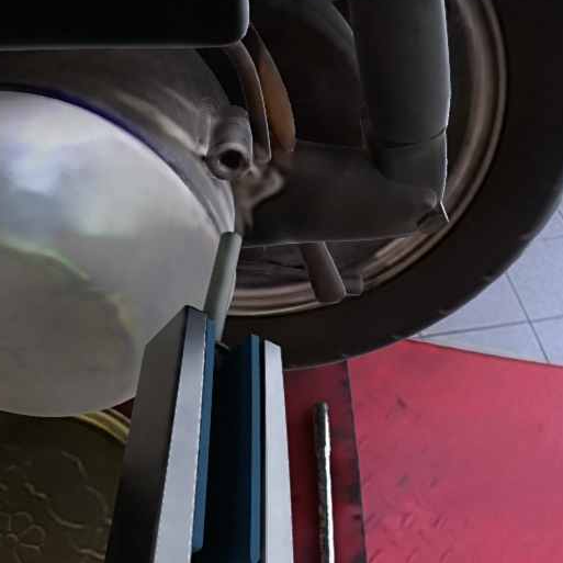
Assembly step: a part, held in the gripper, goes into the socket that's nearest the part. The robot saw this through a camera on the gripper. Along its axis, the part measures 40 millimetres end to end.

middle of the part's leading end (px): [231, 236]
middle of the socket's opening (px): [228, 162]
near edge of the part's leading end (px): [231, 230]
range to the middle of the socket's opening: 18.1 cm
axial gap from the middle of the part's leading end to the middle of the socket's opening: 33.3 mm
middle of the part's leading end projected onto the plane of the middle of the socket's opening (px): [235, 169]
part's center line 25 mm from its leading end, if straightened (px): [227, 303]
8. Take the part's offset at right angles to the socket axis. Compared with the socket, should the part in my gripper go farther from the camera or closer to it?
It should go closer to the camera.
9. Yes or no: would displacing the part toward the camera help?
Yes
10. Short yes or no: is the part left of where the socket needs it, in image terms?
No
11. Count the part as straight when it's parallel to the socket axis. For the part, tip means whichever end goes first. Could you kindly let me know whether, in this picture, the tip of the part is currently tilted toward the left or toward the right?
The tip is tilted toward the right.
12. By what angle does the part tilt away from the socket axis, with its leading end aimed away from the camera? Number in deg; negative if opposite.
-14
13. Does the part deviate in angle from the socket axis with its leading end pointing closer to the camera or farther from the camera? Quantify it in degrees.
closer, 14°
